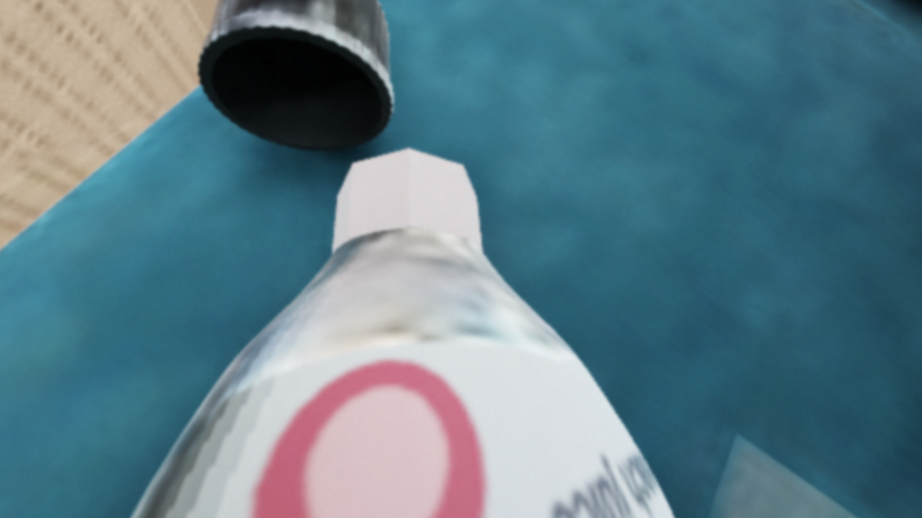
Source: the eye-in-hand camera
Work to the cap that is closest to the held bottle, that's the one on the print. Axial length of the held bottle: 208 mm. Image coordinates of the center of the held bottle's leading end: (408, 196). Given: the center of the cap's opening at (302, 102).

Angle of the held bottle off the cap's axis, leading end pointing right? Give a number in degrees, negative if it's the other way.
1
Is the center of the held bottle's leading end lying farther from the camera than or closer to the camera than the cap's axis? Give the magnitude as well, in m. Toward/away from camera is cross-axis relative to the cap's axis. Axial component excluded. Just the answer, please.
farther, 0.0071 m
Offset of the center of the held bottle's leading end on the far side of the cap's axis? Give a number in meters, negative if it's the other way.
0.0071
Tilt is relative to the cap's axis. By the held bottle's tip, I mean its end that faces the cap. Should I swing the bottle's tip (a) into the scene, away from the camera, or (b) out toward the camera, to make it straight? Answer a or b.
b
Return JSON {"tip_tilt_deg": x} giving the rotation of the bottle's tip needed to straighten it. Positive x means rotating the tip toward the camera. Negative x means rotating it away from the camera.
{"tip_tilt_deg": 9}
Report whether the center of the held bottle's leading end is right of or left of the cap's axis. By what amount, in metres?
right, 0.0207 m
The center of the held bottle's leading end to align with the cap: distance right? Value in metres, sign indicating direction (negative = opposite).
-0.0207
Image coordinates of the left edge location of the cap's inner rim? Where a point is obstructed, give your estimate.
(214, 92)
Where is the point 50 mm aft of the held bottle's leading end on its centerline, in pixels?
(410, 482)
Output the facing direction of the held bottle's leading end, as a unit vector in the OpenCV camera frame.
[-0.05, -0.89, 0.46]
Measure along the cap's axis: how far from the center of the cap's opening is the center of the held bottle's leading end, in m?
0.0142 m
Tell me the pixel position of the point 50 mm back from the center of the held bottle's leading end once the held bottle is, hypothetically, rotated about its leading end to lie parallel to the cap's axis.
(411, 473)
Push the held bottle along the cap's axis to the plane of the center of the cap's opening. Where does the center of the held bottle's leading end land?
(407, 136)
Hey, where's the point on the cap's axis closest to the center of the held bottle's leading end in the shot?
(296, 170)
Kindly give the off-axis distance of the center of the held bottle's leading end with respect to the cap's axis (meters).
0.0219 m
